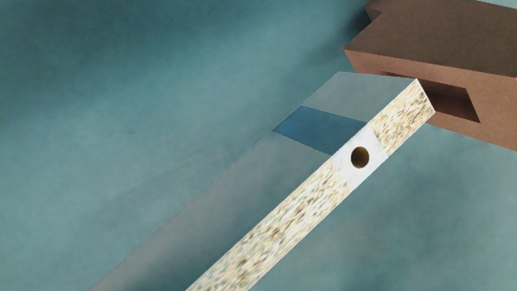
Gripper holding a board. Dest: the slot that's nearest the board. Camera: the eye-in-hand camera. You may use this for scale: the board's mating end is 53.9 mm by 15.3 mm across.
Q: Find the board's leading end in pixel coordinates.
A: (381, 89)
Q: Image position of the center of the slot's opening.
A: (420, 93)
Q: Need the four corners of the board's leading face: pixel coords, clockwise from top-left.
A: (338, 71), (416, 78), (435, 111), (355, 97)
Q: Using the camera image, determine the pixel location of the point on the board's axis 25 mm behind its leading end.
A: (338, 128)
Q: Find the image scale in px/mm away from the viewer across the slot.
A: 1.1
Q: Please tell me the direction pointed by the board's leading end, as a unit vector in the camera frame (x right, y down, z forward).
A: [0.74, -0.64, 0.20]
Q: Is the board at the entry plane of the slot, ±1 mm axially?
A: no
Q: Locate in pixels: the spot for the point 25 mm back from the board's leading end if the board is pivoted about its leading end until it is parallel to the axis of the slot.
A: (338, 129)
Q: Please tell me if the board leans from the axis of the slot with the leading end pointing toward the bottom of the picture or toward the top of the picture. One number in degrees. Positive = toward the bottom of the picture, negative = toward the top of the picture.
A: 1
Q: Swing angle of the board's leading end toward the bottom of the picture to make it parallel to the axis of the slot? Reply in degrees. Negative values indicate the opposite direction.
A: -1
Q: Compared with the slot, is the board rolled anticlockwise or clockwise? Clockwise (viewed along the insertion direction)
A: anticlockwise
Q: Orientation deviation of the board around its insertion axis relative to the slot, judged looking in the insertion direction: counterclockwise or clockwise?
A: counterclockwise
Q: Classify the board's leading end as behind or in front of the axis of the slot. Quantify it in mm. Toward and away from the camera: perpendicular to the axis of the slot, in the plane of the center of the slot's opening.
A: 9 mm in front
